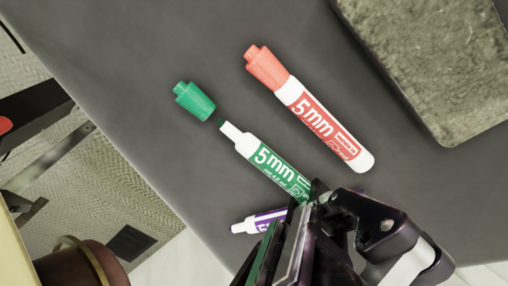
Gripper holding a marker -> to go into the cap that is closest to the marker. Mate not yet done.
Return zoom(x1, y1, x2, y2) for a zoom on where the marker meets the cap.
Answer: zoom(170, 80, 270, 180)
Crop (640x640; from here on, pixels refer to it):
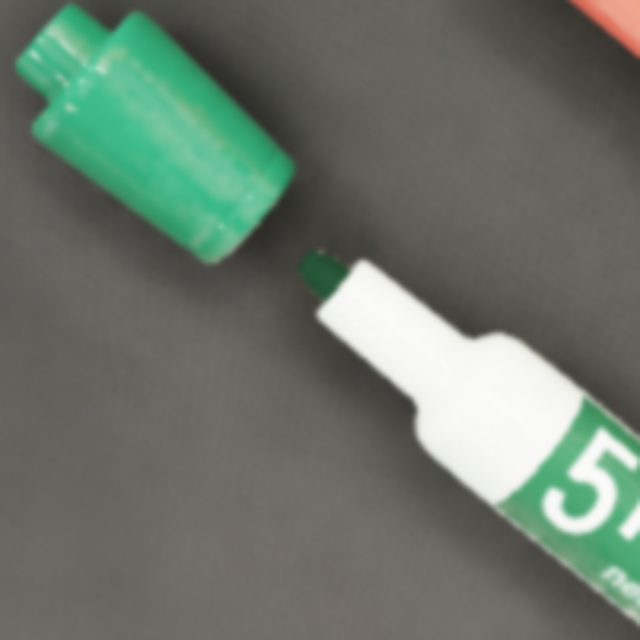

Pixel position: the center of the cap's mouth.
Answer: (253, 214)

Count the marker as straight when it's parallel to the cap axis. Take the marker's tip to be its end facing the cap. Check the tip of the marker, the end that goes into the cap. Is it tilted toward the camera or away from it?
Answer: Away from it

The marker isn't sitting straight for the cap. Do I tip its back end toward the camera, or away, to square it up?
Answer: Away

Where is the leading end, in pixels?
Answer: (304, 258)

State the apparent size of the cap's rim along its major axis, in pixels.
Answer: 117 px

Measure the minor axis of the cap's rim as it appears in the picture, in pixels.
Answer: 16 px

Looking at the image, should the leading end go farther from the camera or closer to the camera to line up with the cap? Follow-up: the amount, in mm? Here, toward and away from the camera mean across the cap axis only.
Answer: Unclear from this view: probably between 1.0 mm farther and 13.0 mm farther. I'd look again from closer, or from another side.

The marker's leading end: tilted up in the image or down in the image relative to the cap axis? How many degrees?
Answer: down, 1°
